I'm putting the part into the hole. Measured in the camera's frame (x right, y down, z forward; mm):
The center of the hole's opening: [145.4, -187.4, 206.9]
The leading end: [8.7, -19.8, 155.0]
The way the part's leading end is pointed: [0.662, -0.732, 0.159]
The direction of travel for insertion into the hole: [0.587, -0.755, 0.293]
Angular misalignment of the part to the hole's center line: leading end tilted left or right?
Right
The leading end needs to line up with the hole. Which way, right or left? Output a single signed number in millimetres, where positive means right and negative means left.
8.1
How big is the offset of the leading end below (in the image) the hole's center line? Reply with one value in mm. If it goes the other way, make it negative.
12.3
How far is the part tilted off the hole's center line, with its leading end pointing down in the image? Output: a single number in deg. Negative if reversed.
-7
